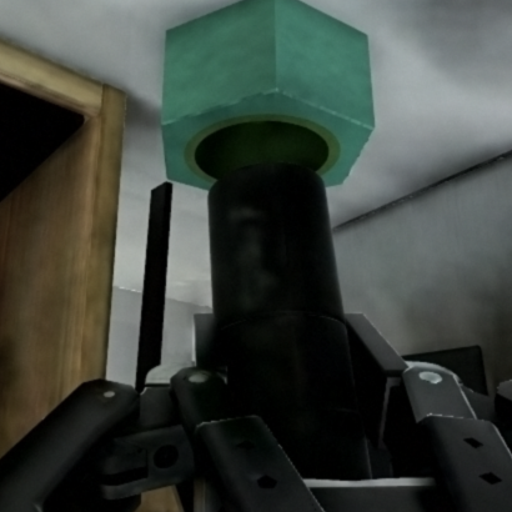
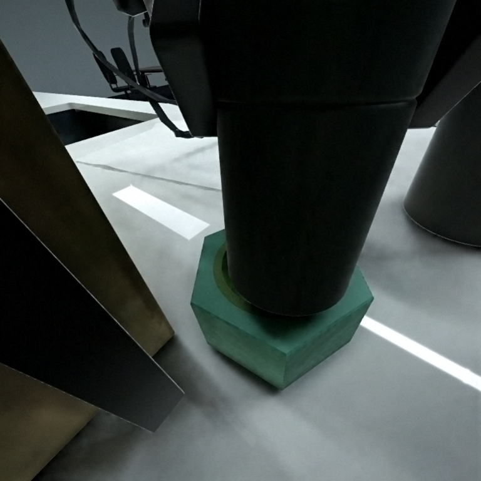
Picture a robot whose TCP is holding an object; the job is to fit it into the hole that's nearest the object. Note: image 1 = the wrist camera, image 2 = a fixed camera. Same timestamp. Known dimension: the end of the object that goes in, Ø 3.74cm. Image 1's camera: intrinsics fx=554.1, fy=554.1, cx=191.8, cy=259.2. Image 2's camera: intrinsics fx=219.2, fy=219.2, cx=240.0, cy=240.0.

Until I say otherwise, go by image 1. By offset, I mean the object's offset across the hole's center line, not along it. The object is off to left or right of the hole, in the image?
Right
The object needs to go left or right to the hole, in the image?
Left
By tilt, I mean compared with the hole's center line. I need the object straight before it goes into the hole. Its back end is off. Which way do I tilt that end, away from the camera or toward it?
Away from the camera.
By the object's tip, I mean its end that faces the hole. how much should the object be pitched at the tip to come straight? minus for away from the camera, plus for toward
+5.7°
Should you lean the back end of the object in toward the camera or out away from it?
away
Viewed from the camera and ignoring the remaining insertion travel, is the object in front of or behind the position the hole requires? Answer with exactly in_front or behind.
behind
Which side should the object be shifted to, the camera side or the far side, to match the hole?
The camera side, 10.3 mm.
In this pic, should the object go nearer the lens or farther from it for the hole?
Nearer
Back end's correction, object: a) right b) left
b
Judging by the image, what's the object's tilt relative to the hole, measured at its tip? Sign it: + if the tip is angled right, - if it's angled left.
-4.1°
